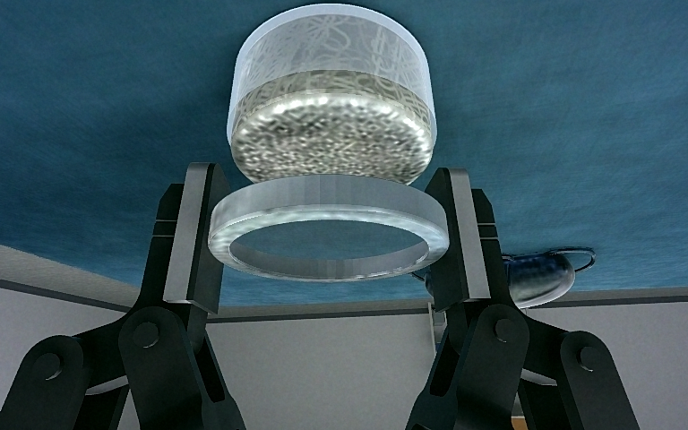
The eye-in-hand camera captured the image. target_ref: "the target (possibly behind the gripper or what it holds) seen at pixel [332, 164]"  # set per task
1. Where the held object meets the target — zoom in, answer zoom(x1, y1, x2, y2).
zoom(160, 0, 580, 420)
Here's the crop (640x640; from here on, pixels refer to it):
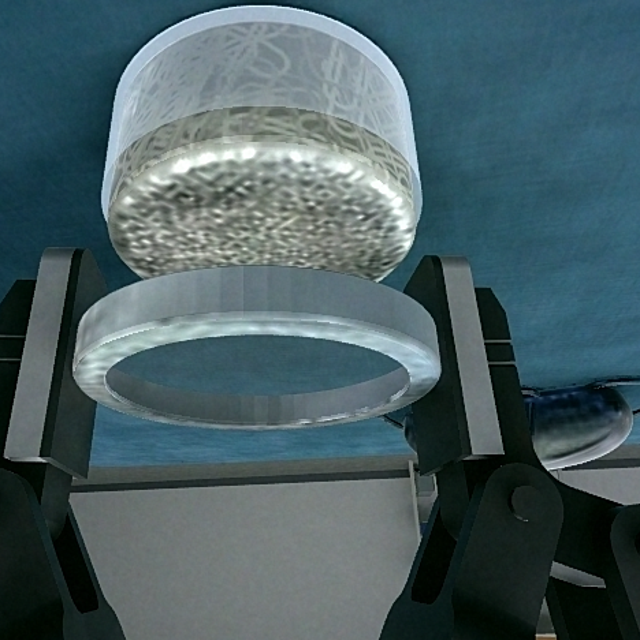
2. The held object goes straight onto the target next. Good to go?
Not yet. Shift the held object 5 mm towards the camera. Then guide it straight on.
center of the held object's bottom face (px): [259, 349]
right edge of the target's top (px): [413, 251]
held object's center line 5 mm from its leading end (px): [259, 375]
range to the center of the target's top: 10.6 cm
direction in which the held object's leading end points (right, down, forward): [-0.02, -0.92, 0.39]
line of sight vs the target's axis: 58.8°
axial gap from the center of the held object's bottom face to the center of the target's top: 18 mm
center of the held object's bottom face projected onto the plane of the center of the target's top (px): [259, 264]
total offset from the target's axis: 5 mm
